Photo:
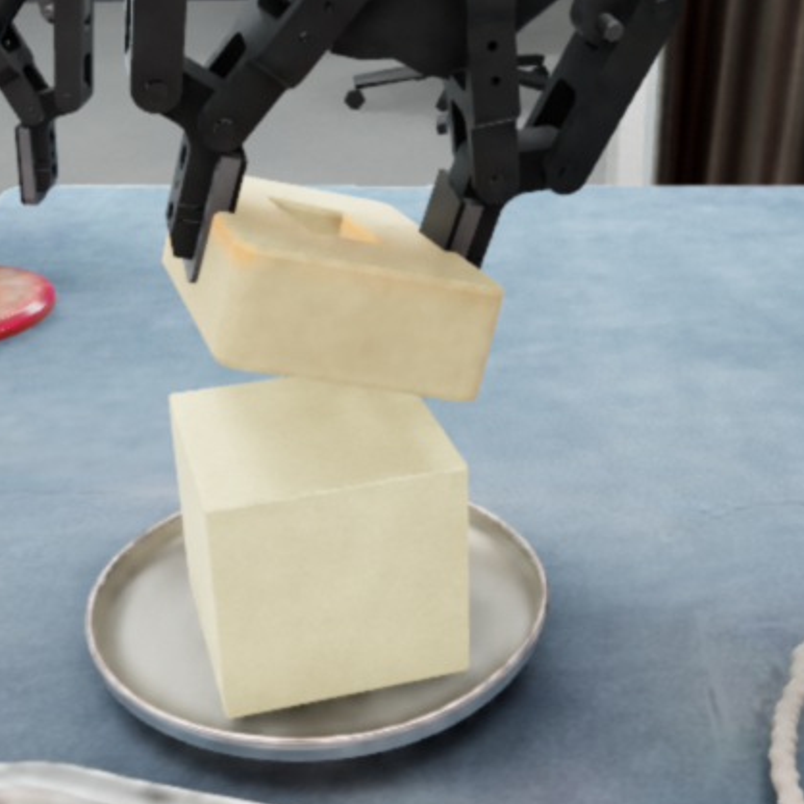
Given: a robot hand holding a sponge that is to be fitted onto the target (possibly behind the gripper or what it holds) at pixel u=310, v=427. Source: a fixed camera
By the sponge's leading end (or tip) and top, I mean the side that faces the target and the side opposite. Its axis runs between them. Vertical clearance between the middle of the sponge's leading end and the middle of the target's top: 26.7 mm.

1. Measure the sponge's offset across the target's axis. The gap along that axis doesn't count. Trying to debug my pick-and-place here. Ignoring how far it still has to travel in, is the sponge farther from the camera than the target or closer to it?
Farther
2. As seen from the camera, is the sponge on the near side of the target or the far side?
far
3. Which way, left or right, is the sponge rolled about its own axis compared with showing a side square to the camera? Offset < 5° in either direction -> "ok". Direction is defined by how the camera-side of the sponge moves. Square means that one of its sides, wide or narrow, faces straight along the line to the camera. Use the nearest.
right
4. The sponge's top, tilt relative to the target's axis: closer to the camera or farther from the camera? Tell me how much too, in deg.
9° farther
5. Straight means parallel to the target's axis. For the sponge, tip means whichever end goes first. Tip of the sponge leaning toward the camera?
Yes
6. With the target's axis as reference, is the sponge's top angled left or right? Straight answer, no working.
right
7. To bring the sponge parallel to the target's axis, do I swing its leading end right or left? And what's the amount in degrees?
15° right
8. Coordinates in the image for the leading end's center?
(305, 327)
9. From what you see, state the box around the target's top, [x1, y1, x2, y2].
[166, 359, 470, 509]
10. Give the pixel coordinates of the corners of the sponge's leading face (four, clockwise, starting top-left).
(159, 261), (370, 296), (480, 406), (217, 370)
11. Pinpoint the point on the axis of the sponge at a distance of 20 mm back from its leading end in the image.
(321, 257)
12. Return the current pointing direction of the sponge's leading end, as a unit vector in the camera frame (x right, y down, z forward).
[-0.23, 0.93, 0.28]
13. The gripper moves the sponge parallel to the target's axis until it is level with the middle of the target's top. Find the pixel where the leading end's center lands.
(310, 414)
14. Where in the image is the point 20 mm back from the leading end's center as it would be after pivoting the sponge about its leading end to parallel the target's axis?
(301, 259)
